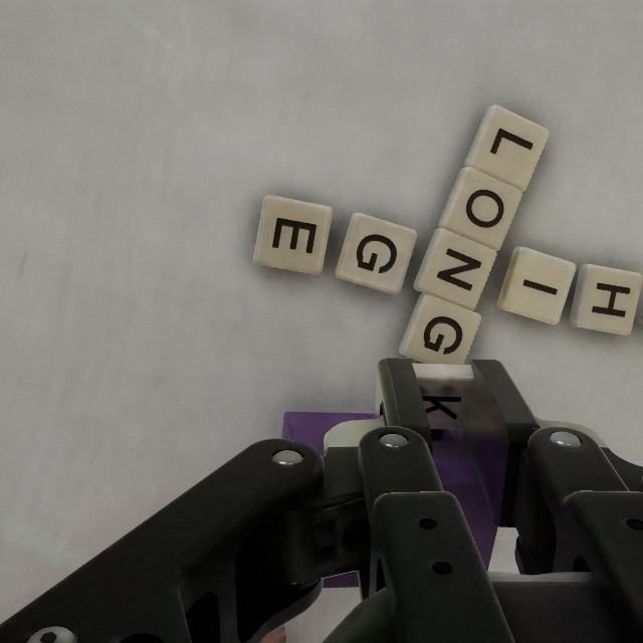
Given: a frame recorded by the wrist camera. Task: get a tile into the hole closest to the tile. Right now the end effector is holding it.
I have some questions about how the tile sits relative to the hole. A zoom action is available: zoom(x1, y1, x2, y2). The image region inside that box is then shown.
zoom(260, 260, 480, 480)
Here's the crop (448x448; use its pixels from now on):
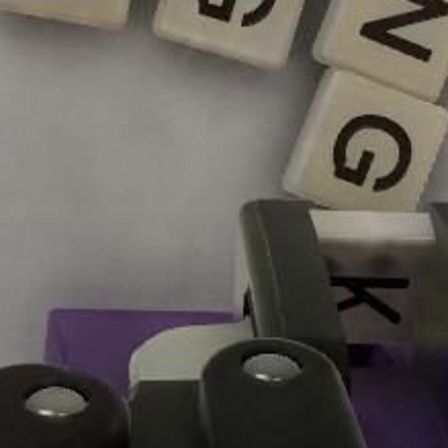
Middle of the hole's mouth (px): (301, 351)
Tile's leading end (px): (343, 331)
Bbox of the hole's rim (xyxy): [206, 334, 398, 368]
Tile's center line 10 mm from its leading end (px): (354, 278)
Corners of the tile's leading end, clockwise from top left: (263, 313), (421, 318), (425, 349), (265, 344)
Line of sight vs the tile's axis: 38°
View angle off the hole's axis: 63°
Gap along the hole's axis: 3.5 mm
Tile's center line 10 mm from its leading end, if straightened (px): (357, 256)
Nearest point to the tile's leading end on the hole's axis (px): (305, 325)
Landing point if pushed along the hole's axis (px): (339, 356)
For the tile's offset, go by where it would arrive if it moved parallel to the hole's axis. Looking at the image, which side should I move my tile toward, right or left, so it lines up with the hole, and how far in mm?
Left, 4.6 mm
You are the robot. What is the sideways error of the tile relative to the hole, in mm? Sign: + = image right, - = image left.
+4.6 mm
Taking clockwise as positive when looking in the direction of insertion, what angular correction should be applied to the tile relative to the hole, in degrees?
-10°
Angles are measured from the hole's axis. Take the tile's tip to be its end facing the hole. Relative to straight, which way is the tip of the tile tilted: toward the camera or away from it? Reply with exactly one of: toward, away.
away
